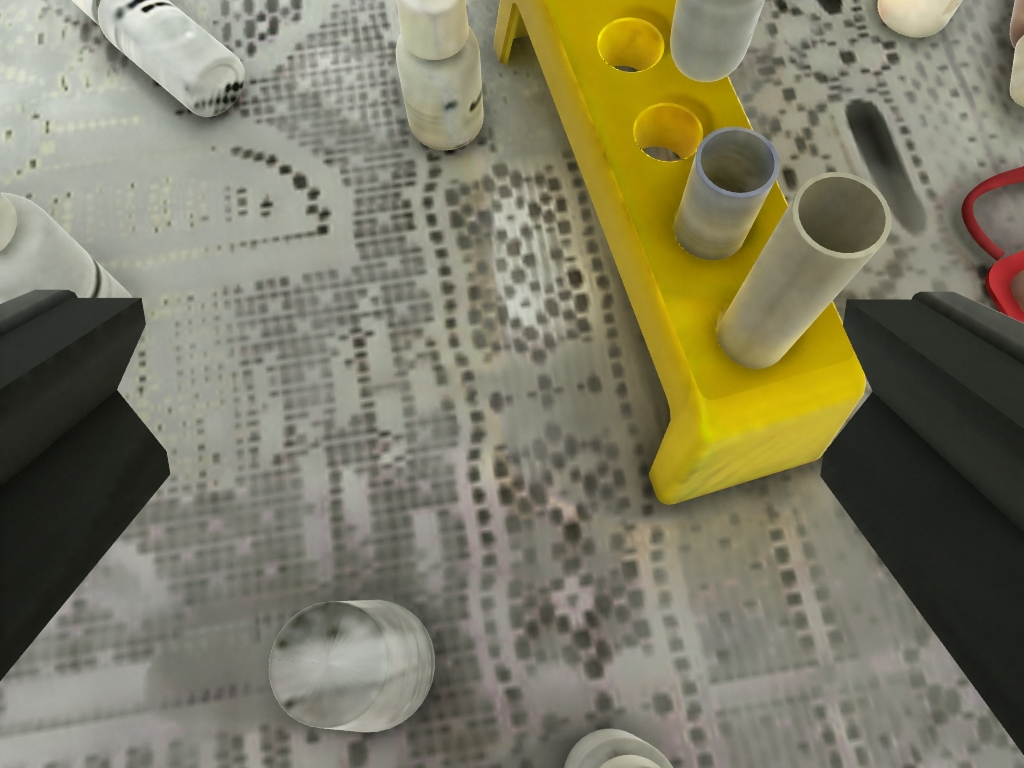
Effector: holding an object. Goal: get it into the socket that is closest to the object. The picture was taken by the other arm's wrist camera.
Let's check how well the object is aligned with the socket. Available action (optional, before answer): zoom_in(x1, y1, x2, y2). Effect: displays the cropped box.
zoom_in(540, 0, 830, 290)
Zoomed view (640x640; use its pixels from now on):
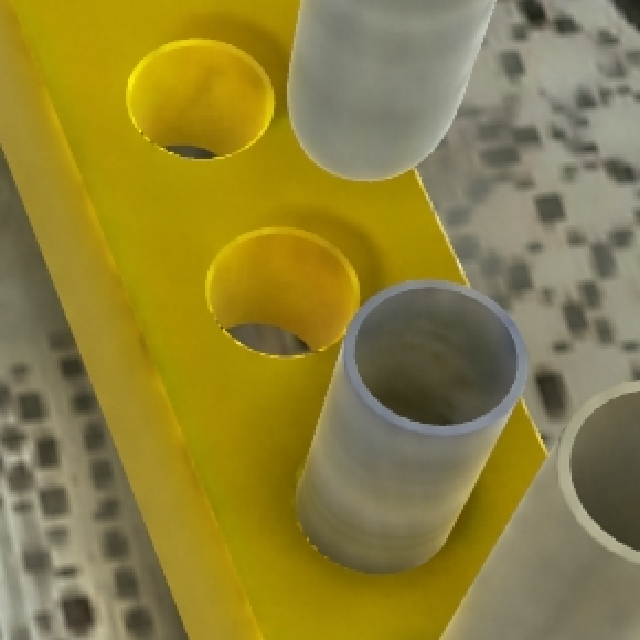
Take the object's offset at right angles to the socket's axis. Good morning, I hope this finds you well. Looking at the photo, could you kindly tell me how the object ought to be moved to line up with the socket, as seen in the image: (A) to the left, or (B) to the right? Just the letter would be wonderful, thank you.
A
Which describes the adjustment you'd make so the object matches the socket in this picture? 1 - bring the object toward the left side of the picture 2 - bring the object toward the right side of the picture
1
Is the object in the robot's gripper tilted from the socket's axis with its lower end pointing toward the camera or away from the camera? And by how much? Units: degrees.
away, 7°
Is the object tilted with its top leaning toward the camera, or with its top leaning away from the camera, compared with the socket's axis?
toward
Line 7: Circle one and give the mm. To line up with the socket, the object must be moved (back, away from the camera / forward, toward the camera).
Back, away from the camera, 0.8 mm
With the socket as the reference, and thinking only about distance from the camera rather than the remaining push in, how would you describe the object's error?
Closer to the camera than the target
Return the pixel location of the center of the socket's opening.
(282, 291)
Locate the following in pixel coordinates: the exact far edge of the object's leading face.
(380, 67)
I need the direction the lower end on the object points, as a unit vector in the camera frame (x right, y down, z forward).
[0.07, 0.21, 0.97]
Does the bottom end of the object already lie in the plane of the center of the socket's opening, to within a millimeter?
no
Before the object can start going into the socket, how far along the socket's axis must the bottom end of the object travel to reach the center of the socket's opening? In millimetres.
28.2 mm
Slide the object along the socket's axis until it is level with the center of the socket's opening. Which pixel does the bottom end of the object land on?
(309, 304)
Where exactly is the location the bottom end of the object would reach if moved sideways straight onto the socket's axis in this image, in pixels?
(333, 113)
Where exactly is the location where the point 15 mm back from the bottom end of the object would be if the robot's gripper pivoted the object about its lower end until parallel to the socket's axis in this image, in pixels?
(400, 9)
